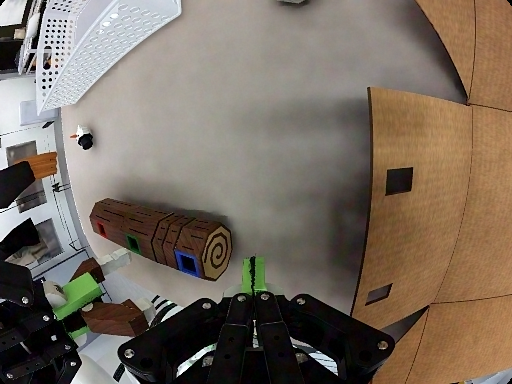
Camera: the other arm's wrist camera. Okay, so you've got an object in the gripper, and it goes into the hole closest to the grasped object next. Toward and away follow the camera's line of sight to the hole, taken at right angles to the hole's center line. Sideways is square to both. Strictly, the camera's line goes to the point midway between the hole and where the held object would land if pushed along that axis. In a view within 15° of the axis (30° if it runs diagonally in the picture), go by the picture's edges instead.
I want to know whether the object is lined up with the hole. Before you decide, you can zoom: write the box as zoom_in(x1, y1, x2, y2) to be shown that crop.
zoom_in(80, 210, 180, 310)
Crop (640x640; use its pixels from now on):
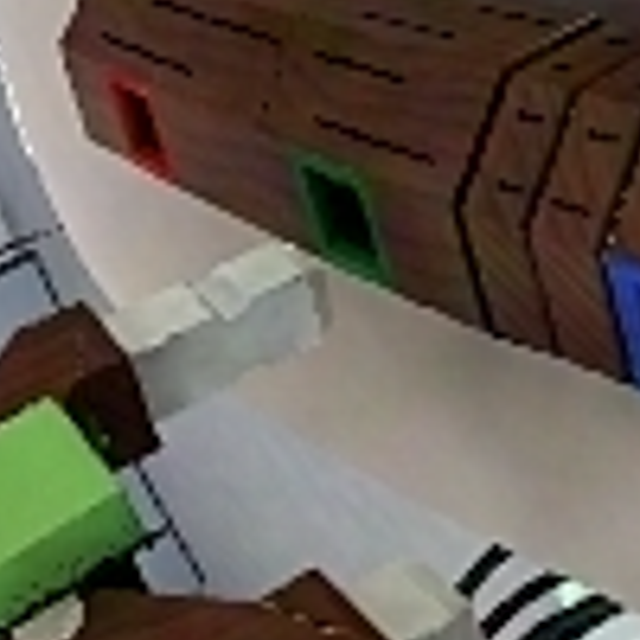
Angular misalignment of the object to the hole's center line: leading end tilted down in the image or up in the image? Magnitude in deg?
down, 6 degrees
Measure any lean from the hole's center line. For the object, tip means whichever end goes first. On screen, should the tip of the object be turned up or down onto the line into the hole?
up
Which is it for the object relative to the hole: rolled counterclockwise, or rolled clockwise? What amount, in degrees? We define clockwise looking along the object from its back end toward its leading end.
Can't tell exactly from this view: probably between 30 degrees clockwise and 7 degrees counterclockwise. A closer look or another angle would help.
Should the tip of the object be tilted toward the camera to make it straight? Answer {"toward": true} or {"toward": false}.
{"toward": false}
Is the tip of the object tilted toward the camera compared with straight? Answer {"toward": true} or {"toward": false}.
{"toward": true}
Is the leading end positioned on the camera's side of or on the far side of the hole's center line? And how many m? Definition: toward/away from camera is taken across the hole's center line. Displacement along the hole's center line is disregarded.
Unclear from this view: somewhere between 0.0100 m to the camera's side and 0.0000 m. I'd look again from closer, or from another side.
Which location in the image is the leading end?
(316, 282)
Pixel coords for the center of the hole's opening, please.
(341, 220)
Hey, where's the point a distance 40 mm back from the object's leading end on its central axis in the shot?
(87, 390)
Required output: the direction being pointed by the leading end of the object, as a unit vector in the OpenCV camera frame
[0.52, -0.24, 0.82]
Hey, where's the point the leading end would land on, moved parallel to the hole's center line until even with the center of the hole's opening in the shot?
(366, 251)
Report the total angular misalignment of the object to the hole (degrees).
8 degrees
